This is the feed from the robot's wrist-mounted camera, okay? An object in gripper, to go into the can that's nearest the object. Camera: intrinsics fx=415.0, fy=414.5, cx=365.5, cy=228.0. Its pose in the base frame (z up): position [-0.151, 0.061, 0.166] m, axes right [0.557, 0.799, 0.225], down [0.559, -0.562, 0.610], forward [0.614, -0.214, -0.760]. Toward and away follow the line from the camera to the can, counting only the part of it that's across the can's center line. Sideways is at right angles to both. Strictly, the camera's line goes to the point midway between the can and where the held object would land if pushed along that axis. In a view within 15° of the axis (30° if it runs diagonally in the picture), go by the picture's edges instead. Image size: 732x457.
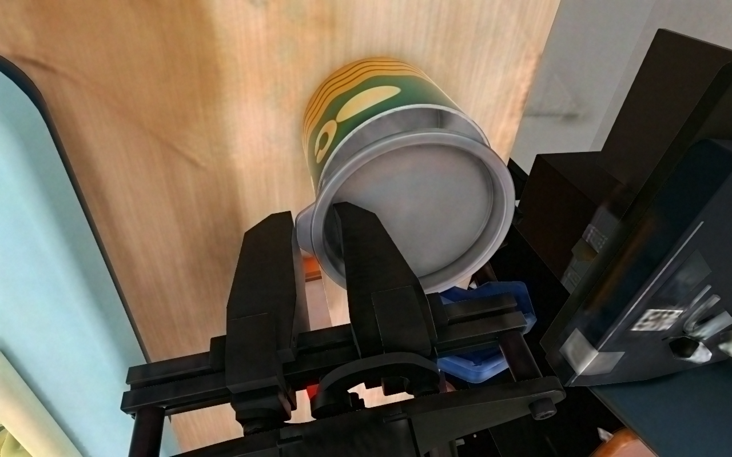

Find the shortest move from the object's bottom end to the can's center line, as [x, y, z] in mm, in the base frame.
[0.1, 3.2, 0.0]
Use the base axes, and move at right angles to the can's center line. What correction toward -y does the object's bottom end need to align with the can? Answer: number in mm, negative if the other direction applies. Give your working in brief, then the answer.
Move to the right ≈ 3.1 mm, along [0.15, 0.99, 0.00]
Move further from the camera ≈ -0.4 mm, along [0.99, -0.15, 0.00]
y: 3.1 × 0.99 + -0.4 × -0.15 = 3.1 mm
Final answer: -3.1
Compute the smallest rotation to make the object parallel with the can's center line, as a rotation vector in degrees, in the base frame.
[-2, 3, 0]
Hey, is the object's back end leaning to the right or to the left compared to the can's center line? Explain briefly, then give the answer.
Leading end at [408, 213]
10 mm back along its center line: [416, 231]
If it were straight, that would be at [418, 231]
The difference has a component of 1.3 px to the left
At about 3.16 px/mm, that's 1.3 / 3.16 = 0.4 mm
Its back end leans asin(0.4 / 10) = 2° that way, so its leading end points to the right
Final answer: Left
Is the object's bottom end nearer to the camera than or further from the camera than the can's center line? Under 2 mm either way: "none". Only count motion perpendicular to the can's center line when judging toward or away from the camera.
none
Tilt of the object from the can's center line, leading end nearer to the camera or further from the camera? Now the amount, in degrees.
3° further
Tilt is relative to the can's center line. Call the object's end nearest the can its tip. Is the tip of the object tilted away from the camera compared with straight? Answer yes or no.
yes
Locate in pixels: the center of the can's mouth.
[407, 192]
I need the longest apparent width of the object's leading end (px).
175
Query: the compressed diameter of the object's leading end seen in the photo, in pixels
137
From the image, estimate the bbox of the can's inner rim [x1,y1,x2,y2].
[321, 108, 489, 257]
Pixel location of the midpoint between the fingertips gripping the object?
[318, 230]
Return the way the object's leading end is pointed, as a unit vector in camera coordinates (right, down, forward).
[-0.17, -0.60, 0.78]
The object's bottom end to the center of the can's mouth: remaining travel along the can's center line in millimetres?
9.9 mm
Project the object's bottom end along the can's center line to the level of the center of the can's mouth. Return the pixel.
[400, 197]
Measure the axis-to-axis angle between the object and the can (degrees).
4
